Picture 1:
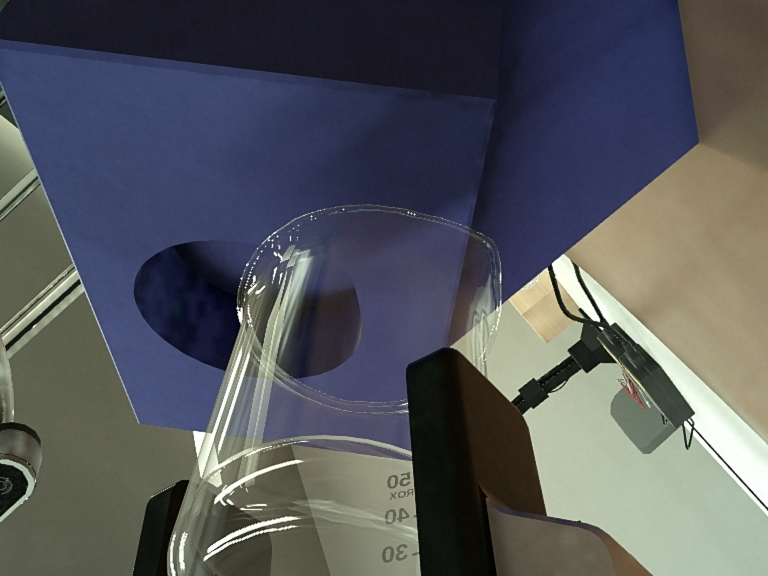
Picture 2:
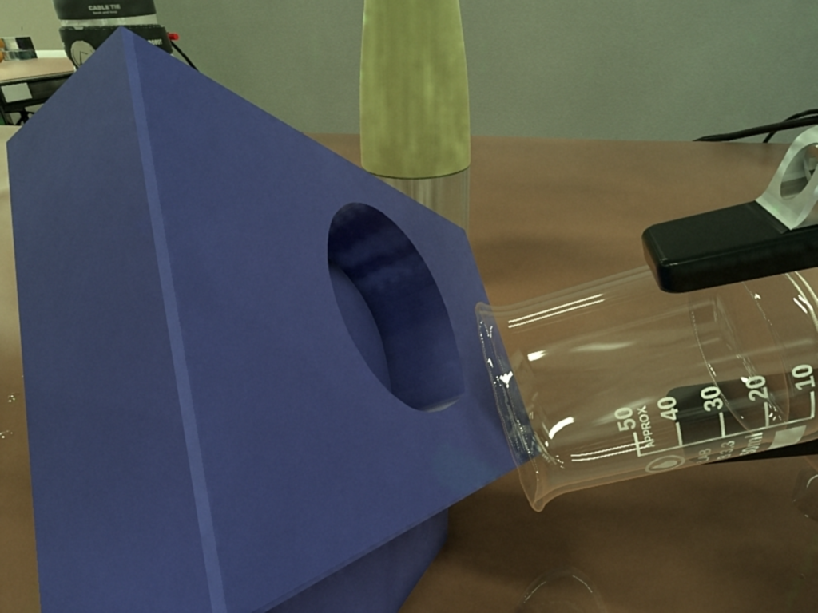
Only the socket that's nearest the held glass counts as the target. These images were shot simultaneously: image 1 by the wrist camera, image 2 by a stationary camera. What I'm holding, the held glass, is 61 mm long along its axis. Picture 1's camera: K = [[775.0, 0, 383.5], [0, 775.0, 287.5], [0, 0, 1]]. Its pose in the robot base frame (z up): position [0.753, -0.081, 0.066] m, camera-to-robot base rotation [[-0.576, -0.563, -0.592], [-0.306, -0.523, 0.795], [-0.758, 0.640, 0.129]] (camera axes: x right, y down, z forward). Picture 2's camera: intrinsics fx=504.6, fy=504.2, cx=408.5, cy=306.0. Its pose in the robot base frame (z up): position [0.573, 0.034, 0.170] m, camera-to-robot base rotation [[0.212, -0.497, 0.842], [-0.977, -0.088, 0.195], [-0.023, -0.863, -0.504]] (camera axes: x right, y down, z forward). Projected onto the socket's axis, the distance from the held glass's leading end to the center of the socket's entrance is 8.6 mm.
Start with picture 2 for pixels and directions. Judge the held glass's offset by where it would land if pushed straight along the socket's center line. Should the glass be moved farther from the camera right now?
No
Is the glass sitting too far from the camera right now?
Yes
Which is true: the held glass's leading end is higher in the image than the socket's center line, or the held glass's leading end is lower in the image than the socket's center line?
Lower
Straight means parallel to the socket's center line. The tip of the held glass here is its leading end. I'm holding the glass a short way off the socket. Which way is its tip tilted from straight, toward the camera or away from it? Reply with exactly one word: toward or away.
toward
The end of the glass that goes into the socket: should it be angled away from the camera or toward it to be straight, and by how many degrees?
Away from the camera, 14.8°
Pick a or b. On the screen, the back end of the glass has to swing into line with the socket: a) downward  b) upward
b
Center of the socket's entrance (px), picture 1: [255, 315]
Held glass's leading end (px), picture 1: [377, 311]
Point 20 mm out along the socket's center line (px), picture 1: [233, 396]
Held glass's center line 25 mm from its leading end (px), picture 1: [366, 406]
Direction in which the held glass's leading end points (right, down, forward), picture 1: [0.06, -0.59, 0.80]
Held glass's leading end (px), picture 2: [506, 409]
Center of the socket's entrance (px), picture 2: [405, 311]
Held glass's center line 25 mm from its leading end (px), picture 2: [614, 383]
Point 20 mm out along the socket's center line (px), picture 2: [485, 276]
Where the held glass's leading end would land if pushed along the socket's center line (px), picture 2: [474, 419]
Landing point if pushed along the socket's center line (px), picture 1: [382, 275]
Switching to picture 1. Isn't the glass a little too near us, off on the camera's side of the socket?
Yes
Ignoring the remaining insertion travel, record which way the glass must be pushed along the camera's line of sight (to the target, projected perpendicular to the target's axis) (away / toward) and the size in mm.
Away, 23 mm
